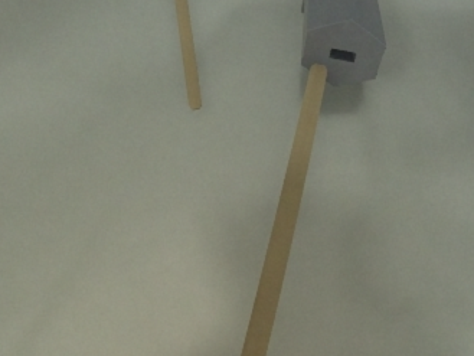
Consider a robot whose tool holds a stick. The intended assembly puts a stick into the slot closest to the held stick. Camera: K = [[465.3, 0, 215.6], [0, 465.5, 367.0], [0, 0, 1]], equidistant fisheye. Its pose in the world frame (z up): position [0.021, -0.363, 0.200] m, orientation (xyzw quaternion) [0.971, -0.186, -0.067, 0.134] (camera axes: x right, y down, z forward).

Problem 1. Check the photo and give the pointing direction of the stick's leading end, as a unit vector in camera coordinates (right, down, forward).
[0.25, -0.95, 0.21]

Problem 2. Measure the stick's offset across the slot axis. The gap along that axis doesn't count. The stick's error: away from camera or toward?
Away from the camera.

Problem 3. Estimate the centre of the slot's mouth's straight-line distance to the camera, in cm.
16.3 cm

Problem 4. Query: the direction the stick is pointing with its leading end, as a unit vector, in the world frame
[0.52, 0.70, -0.49]

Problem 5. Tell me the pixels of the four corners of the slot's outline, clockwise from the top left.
(331, 48), (356, 53), (354, 62), (328, 57)

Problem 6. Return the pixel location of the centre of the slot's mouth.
(342, 55)

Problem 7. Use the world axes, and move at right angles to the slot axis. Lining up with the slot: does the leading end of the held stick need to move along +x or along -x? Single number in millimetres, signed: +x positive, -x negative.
+7

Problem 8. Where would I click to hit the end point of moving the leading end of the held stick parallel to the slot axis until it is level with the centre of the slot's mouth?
(319, 62)

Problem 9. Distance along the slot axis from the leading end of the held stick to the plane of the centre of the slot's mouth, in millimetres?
2 mm

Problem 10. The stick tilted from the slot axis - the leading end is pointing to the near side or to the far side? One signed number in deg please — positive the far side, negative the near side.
-2

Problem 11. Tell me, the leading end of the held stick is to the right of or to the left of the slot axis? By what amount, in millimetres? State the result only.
left, 8 mm

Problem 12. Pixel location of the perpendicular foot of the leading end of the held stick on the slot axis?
(342, 58)

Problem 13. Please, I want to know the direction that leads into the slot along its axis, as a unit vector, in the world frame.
[0.41, 0.73, -0.54]

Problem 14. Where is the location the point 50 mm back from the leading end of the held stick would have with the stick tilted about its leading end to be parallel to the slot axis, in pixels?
(316, 175)
